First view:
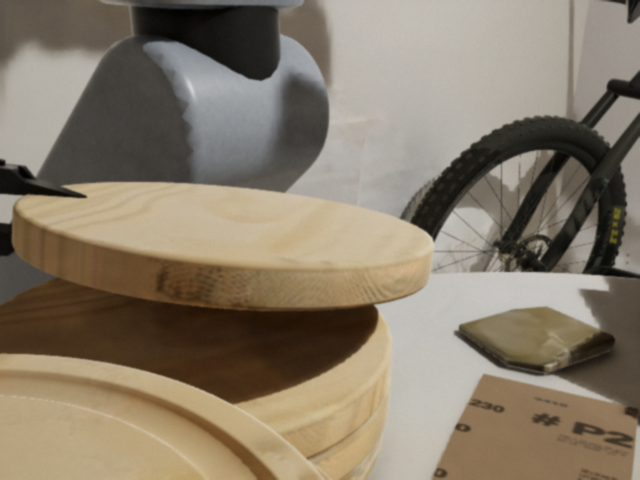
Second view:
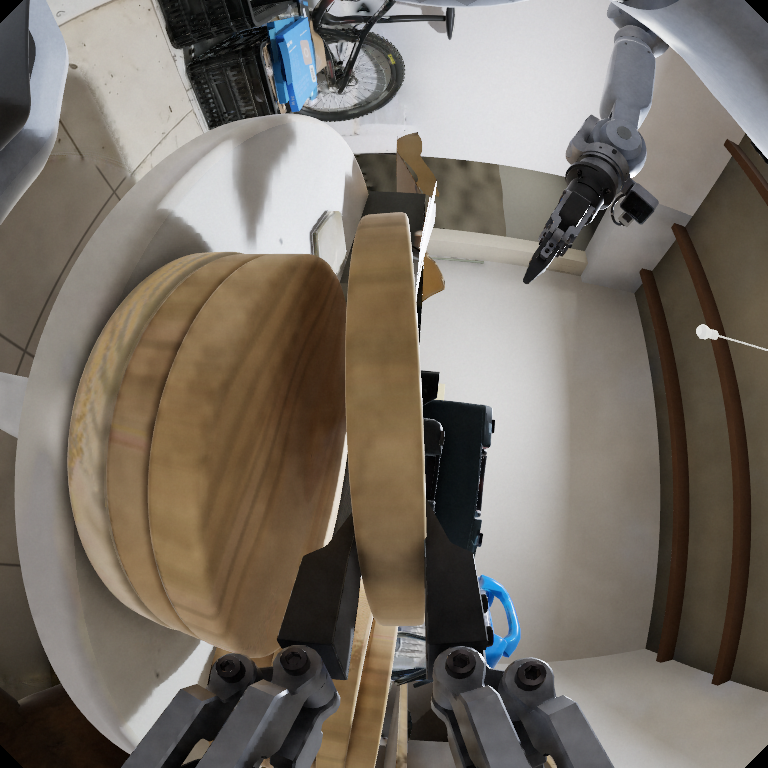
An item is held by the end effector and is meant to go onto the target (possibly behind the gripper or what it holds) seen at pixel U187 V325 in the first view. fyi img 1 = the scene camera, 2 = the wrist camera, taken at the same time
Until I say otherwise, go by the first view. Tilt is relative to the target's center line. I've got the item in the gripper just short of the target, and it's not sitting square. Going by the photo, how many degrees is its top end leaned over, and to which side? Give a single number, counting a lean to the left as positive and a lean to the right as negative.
-5.3°
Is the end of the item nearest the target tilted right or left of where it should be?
left
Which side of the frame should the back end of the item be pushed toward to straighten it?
Left
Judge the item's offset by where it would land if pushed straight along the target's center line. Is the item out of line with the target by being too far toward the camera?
No
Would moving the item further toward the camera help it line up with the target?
Yes
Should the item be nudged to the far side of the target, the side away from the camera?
No
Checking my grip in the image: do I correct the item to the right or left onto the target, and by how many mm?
Left, 21.2 mm
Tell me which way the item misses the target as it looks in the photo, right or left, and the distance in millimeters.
Right, 21.2 millimeters
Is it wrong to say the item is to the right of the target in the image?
No
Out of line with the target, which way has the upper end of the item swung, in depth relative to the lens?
Away from the lens
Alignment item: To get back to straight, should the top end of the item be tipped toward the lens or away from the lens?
The top end should be tipped 7.2° toward the lens.
